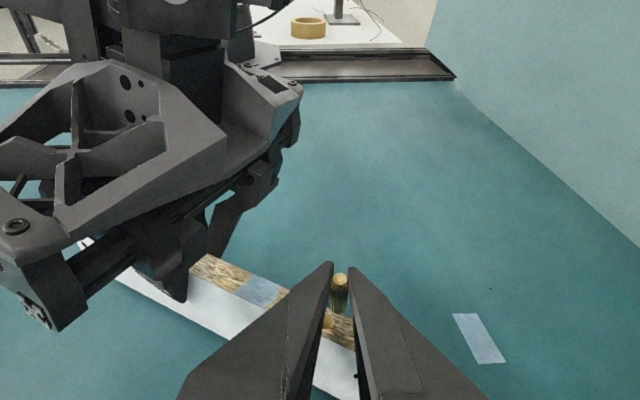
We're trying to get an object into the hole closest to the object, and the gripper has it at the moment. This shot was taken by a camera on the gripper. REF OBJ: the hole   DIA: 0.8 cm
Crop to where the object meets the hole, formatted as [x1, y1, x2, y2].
[280, 250, 380, 350]
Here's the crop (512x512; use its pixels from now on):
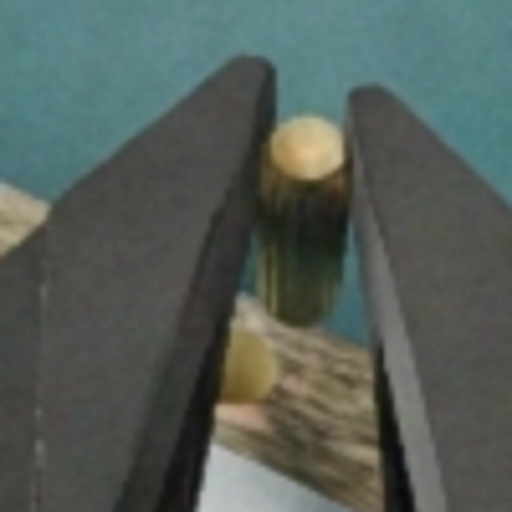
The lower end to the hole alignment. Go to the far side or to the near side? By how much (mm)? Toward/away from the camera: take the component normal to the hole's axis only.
2 mm to the near side
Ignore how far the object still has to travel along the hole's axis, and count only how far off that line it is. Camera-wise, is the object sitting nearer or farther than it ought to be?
farther
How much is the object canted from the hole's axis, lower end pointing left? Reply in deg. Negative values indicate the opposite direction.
-1.2
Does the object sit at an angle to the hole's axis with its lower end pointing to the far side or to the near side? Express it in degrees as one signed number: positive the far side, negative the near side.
5.8
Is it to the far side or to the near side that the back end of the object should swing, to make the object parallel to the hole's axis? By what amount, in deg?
5.8 degrees to the far side
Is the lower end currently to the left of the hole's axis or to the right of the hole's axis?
Right
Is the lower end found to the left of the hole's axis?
No
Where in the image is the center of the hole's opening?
(233, 367)
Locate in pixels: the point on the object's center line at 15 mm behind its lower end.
(303, 210)
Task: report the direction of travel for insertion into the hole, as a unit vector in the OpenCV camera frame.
[-0.03, 0.79, 0.61]
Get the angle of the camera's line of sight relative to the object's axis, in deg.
29.2
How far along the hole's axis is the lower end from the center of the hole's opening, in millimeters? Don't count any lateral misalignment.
9 mm
